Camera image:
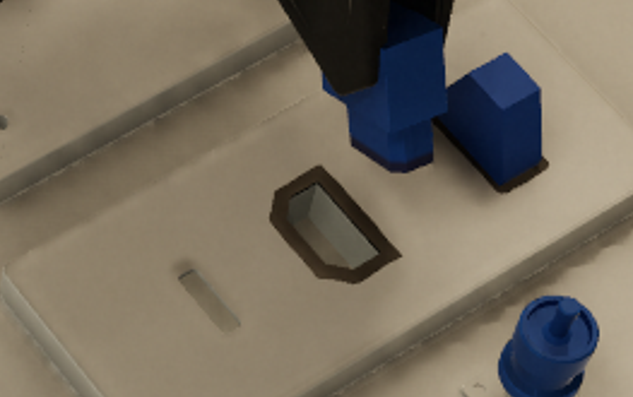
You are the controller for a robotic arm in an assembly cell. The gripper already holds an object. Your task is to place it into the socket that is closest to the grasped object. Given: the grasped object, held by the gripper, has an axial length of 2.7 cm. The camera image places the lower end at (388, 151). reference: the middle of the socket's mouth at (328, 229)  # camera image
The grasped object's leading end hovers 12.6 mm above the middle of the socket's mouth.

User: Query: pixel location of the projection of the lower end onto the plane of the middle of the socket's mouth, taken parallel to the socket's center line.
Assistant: (375, 192)
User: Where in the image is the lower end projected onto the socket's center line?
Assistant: (339, 189)
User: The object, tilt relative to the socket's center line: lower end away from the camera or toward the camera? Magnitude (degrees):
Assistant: Toward, 21.1 degrees
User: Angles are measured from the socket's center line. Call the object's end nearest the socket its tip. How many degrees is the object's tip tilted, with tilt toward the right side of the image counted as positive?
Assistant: 18.9°
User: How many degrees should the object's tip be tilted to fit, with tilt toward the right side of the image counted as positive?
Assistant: -18.9°
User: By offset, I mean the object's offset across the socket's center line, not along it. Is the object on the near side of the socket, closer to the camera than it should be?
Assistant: No
